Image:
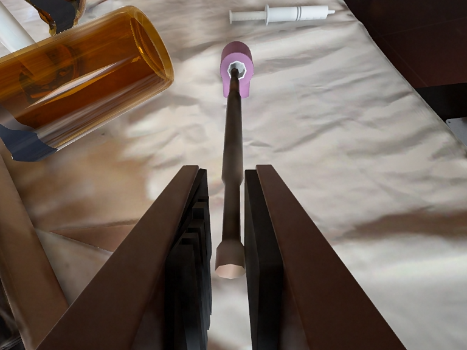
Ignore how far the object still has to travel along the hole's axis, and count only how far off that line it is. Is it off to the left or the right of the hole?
left
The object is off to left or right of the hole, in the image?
Left
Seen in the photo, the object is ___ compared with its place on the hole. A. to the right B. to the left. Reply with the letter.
B
